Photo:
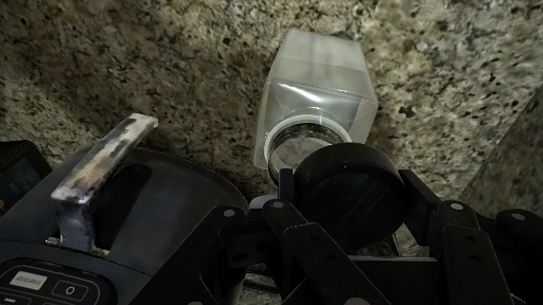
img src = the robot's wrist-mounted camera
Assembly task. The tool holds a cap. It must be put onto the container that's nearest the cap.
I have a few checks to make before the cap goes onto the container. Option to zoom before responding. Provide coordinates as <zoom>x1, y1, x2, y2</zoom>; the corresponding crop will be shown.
<zoom>220, 25, 500, 305</zoom>
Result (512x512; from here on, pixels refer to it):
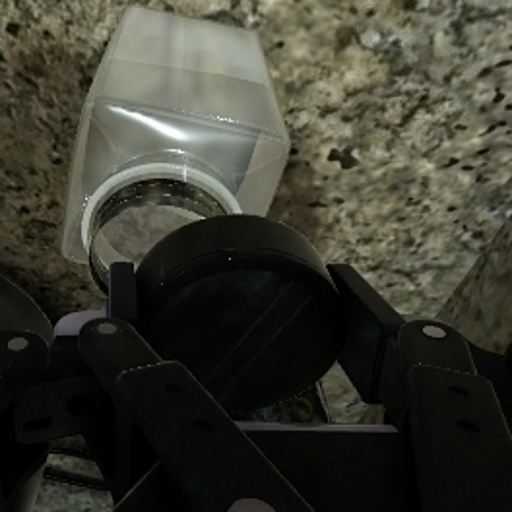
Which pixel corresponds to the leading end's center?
(226, 295)
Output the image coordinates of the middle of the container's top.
(159, 265)
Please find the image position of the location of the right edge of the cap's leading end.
(325, 291)
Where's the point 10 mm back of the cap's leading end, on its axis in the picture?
(232, 318)
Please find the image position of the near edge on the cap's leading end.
(230, 212)
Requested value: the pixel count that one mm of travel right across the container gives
3.1
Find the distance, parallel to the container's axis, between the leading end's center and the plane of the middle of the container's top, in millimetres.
18.1 mm
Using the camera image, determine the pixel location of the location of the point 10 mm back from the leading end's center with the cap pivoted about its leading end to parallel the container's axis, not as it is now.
(227, 319)
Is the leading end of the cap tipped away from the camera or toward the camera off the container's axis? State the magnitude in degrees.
2° away
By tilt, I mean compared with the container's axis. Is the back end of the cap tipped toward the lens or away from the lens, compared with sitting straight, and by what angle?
Toward the lens, 2°
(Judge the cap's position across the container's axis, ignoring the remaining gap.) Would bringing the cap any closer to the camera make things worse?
Yes
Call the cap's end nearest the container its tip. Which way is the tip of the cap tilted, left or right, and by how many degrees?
Left, 6 degrees
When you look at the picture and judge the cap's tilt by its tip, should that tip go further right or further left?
The tip should go further right.
